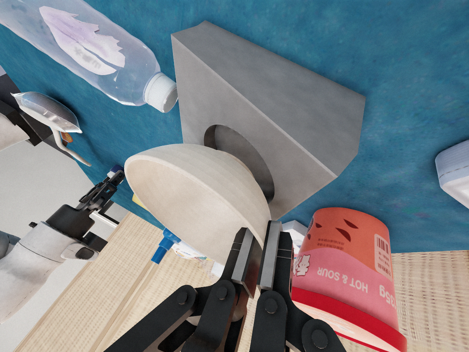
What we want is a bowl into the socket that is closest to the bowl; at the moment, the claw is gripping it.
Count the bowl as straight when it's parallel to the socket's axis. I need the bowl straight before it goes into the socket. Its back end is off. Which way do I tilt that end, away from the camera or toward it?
Away from the camera.
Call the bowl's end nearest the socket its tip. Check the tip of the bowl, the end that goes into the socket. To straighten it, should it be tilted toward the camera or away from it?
Toward the camera
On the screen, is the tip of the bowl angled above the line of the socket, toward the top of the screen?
Yes
